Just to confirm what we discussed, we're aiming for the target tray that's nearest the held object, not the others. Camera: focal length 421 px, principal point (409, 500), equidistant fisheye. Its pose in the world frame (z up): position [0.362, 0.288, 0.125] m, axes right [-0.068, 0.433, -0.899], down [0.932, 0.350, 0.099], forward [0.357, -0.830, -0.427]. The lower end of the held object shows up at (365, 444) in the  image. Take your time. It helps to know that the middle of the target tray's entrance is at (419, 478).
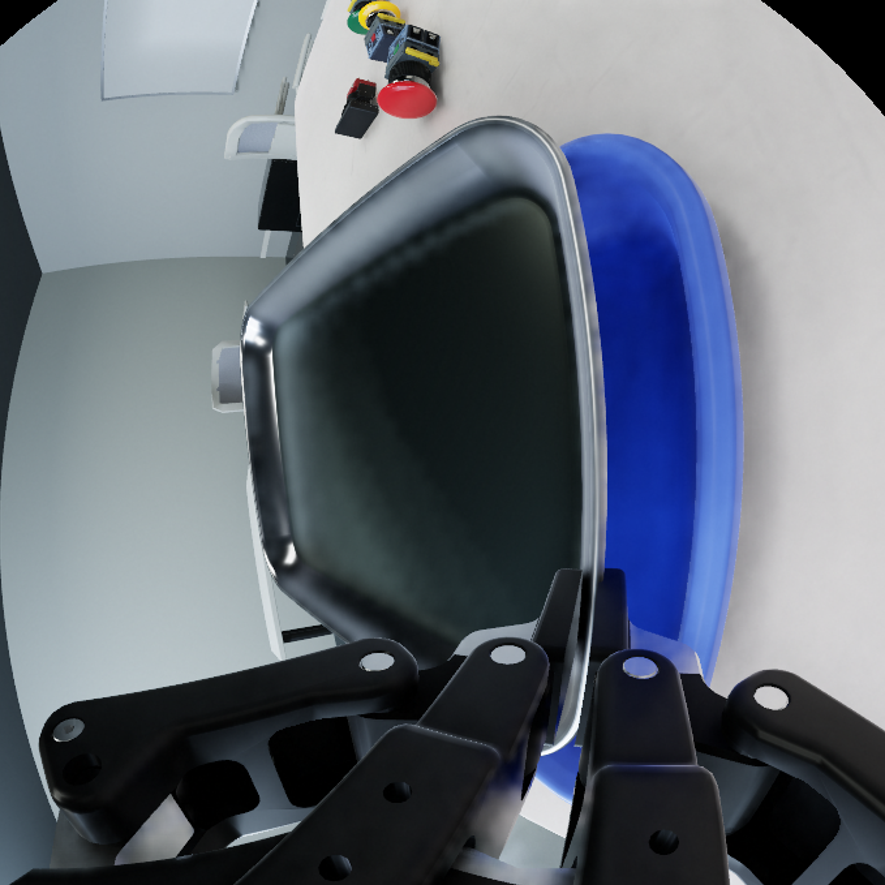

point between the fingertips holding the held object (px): (588, 605)
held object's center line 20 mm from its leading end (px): (323, 450)
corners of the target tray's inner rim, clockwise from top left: (333, 332), (642, 110), (621, 838), (348, 597)
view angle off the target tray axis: 63 degrees
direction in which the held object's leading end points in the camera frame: [0.79, -0.18, 0.58]
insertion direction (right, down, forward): [0.90, -0.10, 0.43]
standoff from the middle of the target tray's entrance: 27.5 mm
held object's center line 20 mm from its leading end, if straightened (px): (320, 447)
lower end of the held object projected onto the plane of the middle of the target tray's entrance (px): (422, 442)
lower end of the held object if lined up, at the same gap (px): (364, 483)
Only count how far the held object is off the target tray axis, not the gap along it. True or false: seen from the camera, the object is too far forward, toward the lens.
True
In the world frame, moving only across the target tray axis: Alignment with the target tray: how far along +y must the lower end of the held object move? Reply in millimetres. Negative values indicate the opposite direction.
0.5
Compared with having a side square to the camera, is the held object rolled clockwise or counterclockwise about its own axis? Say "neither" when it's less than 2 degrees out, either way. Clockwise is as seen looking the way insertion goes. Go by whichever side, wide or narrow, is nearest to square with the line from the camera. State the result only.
clockwise
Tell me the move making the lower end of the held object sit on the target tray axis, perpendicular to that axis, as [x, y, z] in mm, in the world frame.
[17.3, 0.5, 0.0]
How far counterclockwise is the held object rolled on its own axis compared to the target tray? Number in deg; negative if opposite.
-1
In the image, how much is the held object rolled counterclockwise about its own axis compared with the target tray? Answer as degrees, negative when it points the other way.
-1
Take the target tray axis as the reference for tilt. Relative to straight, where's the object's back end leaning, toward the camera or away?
It's leaning toward the camera.
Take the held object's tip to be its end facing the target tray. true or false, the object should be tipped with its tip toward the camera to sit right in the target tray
true
